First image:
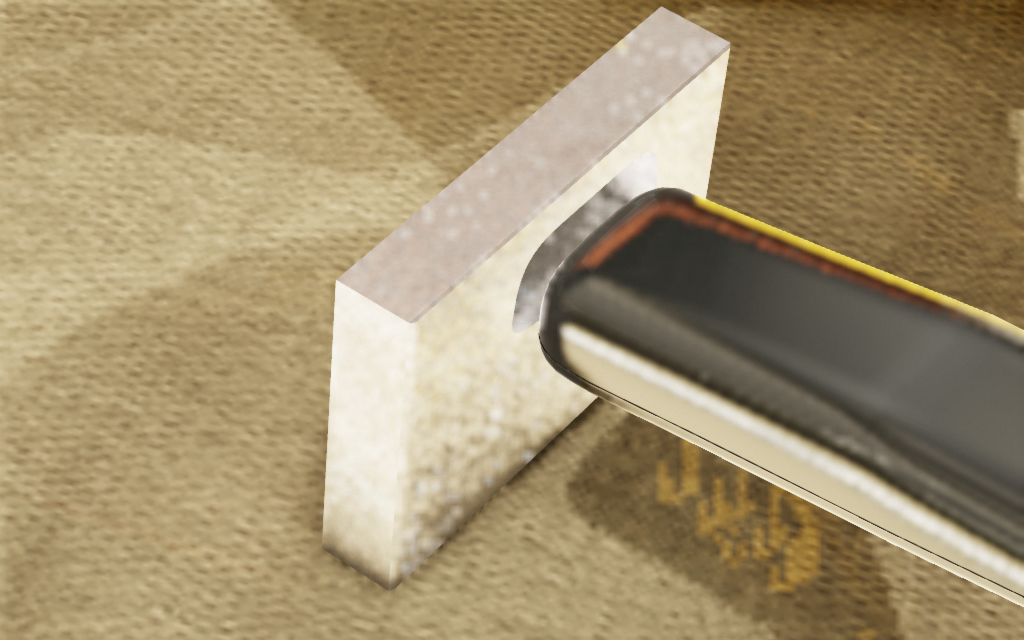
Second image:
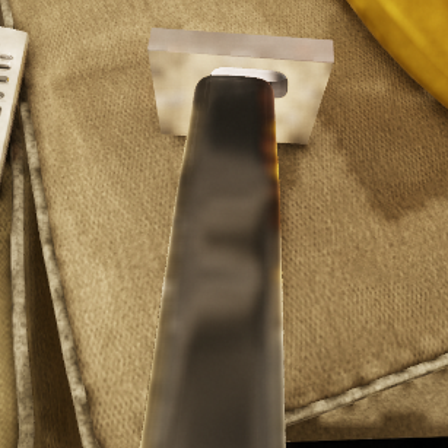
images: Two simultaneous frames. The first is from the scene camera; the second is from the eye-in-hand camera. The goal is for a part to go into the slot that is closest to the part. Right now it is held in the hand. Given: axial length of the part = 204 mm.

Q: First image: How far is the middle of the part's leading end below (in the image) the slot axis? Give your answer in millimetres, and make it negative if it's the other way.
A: 3.3
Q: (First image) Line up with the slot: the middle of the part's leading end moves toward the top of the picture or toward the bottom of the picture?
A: Up
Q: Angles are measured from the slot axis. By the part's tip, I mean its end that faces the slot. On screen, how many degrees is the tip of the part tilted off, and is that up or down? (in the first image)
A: 5°, down
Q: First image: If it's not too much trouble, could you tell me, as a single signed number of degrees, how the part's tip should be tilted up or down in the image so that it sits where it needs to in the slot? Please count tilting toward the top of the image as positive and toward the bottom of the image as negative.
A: +5°
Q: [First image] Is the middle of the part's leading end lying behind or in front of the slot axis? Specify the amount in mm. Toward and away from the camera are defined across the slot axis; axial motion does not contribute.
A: In front, 7.0 mm
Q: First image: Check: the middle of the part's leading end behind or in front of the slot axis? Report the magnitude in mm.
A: In front, 7.0 mm
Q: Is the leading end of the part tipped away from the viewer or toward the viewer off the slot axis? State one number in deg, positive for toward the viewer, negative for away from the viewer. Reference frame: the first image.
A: -5
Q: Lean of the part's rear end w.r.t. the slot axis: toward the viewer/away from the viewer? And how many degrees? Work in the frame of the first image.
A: Toward, 5 degrees
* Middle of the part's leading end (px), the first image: (590, 263)
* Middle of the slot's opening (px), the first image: (587, 240)
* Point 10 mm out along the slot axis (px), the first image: (633, 265)
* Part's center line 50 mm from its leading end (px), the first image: (832, 373)
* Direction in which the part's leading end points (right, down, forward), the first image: [-0.81, -0.38, 0.45]
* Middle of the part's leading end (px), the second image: (234, 86)
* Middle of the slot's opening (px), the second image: (248, 84)
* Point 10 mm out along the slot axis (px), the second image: (247, 98)
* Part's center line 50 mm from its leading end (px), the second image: (230, 157)
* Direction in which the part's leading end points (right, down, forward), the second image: [0.05, -0.85, 0.52]
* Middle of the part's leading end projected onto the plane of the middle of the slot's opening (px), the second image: (235, 79)
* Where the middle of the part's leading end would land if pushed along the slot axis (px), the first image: (566, 249)
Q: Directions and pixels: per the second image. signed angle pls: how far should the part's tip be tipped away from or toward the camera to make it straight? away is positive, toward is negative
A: -6°
